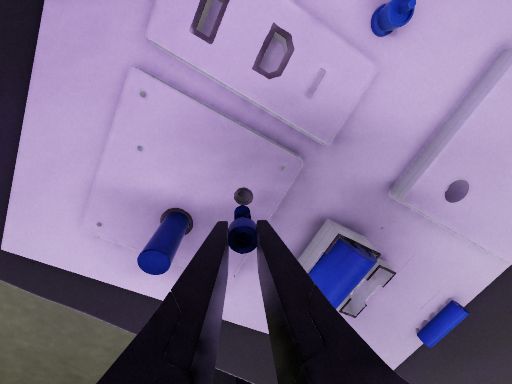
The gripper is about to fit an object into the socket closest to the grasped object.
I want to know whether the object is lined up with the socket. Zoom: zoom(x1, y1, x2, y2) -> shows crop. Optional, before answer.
zoom(180, 170, 280, 270)
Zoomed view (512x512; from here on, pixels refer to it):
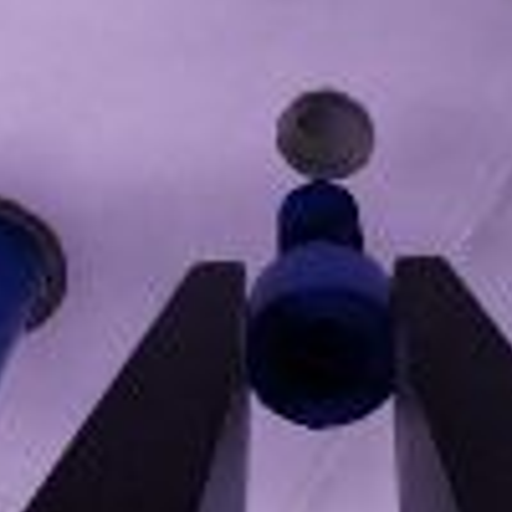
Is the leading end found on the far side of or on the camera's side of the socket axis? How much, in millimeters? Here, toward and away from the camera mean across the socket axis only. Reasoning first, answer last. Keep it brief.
Leading end at [319, 215], socket at [325, 136]
Gap along the axis ≈ 30.4 mm
Pushed straight in, it lands at [317, 110]
Its miss has a component of 26.4 px towards the camera
Scale that way ≈ 7.19 px/mm
Offset = 26.4 / 7.19 = 3.7 mm
Answer: camera's side, 3.7 mm
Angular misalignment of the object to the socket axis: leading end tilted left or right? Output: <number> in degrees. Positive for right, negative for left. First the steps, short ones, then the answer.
Leading end at [319, 215]
20 mm back along its center line: [319, 308]
If it were straight, that would be at [320, 319]
The difference has a component of 1.1 px left
At about 11.76 px/mm, that's 1.1 / 11.76 = 0.1 mm
Its rear end leans asin(0.1 / 20) = 0° that way
Answer: 0
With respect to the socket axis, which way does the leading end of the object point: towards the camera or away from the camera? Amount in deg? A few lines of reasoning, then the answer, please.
Leading end at [319, 215]
20 mm back along its center line: [319, 308]
If it were straight, that would be at [320, 319]
The difference has a component of 10.6 px towards the camera
At about 10.18 px/mm, that's 10.6 / 10.18 = 1.0 mm
Its rear end leans asin(1.0 / 20) = 3° that way, so its leading end points away from the camera
Answer: away, 3 deg
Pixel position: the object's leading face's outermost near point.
[318, 177]
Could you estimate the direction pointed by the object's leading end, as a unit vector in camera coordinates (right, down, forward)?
[-0.06, -0.31, 0.95]
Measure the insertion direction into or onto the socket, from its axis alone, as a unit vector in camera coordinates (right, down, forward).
[-0.07, -0.36, 0.93]
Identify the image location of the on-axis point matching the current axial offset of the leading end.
[329, 246]
